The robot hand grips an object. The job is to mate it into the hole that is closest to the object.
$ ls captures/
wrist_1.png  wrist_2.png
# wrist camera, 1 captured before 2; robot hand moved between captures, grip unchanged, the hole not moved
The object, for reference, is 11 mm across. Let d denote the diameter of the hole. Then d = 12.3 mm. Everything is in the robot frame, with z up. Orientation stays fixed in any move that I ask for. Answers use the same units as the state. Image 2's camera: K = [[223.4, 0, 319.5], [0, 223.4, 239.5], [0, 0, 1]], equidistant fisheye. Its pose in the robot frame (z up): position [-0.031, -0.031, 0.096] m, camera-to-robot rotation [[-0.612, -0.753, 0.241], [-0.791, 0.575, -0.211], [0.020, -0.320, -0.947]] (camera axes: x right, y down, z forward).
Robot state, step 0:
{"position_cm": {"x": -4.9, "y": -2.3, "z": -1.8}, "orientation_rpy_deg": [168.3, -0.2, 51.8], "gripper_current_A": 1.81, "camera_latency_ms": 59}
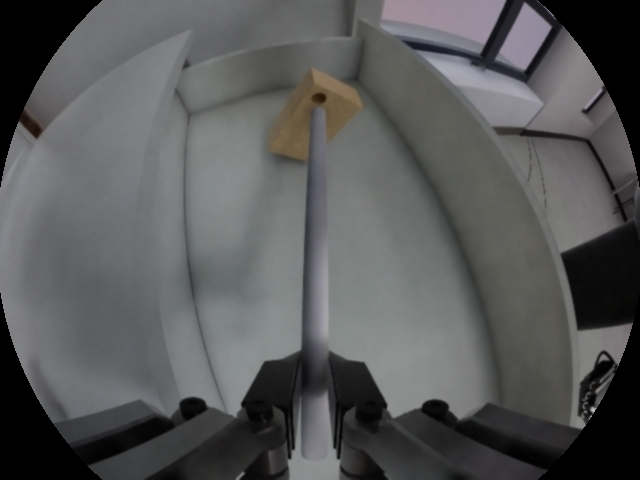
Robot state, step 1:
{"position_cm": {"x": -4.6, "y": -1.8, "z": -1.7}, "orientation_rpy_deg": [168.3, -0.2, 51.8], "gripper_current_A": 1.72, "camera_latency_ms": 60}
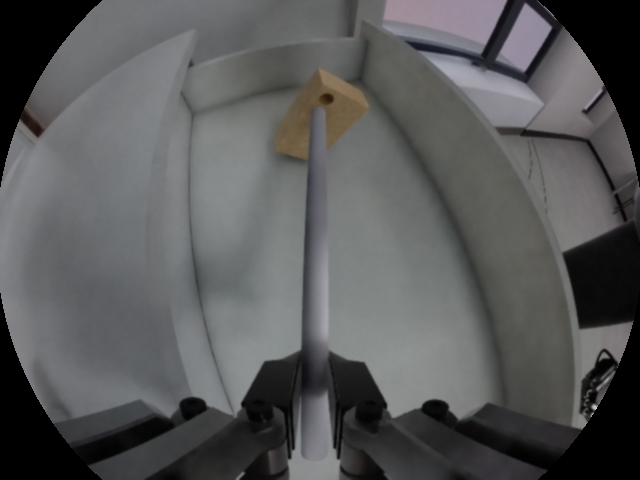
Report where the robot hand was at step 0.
{"x": -4.9, "y": -2.3, "z": -1.8}
